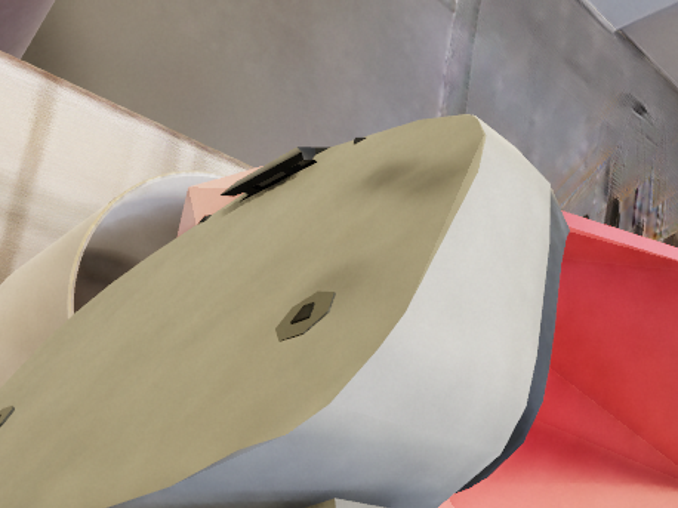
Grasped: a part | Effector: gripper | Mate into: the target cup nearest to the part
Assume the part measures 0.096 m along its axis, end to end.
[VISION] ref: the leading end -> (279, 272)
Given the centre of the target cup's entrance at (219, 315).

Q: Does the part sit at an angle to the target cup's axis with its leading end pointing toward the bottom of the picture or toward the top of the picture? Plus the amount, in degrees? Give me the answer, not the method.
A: up, 21 degrees
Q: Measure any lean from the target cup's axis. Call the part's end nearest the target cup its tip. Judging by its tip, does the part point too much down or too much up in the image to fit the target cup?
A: up
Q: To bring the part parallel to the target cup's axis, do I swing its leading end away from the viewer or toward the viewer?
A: toward
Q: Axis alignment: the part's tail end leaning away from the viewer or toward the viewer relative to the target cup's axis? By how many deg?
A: toward, 20 degrees
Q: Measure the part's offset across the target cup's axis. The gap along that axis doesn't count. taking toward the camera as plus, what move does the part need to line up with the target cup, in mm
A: +3.1 mm
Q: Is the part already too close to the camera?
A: No
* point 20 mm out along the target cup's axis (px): (262, 305)
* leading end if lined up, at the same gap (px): (275, 302)
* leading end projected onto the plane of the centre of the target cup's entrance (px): (223, 287)
